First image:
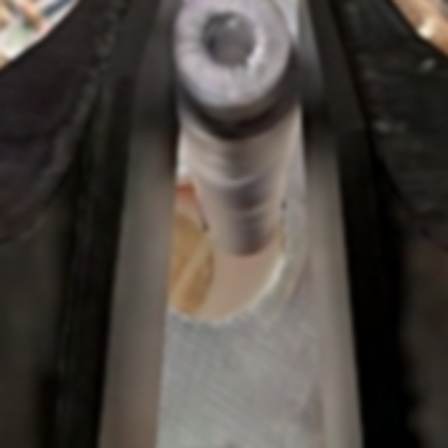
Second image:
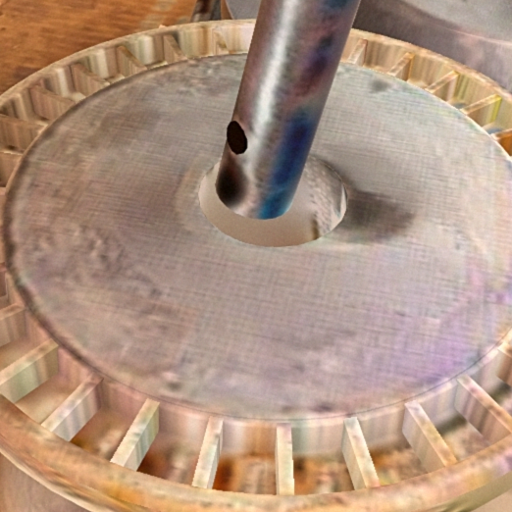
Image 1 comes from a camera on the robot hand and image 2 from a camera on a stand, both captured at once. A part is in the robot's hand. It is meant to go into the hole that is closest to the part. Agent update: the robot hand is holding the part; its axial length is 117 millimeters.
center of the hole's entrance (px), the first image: x=212, y=236
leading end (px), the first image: x=241, y=215
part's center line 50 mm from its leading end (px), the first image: x=238, y=162
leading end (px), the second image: x=253, y=193
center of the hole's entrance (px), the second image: x=273, y=194
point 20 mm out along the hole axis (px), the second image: x=278, y=104
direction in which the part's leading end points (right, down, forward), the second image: [-0.22, 0.72, 0.66]
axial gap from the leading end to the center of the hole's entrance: 4 mm
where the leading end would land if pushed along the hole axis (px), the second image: x=253, y=210
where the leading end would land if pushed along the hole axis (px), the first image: x=237, y=217
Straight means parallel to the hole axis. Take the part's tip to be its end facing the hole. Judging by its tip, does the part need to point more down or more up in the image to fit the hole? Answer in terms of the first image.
up
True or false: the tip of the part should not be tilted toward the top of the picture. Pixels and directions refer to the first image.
False
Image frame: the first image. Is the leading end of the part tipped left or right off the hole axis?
right
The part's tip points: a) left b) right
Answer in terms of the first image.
b
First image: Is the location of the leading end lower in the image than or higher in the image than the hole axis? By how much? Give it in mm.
higher, 3 mm
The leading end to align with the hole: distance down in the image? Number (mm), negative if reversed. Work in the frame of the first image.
3
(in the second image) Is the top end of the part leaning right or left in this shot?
Right.
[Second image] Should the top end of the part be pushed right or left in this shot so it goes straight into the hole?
Left.
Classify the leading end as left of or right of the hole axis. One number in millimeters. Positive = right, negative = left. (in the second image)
-4
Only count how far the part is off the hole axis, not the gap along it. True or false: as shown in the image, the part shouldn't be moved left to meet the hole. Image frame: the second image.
True
